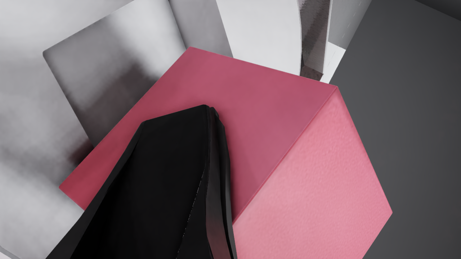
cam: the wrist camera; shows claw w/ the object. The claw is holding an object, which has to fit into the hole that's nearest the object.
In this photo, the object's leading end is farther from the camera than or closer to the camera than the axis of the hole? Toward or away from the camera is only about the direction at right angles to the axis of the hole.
farther
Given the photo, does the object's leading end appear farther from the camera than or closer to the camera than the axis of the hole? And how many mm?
farther, 13.5 mm
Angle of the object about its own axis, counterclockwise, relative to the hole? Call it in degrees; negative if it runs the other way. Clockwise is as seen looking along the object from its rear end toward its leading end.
14
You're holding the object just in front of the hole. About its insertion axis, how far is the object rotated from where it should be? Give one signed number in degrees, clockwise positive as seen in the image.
-14°
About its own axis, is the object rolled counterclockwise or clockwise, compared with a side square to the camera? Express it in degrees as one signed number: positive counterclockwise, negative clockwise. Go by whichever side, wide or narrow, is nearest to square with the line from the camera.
-15
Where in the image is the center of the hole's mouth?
(164, 86)
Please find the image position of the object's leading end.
(176, 167)
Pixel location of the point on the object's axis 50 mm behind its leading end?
(281, 225)
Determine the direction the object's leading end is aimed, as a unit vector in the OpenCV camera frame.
[-0.66, -0.27, 0.71]
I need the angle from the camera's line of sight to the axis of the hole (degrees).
37 deg
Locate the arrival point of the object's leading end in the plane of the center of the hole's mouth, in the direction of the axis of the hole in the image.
(164, 160)
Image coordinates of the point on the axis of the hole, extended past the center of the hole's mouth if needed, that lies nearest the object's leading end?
(177, 91)
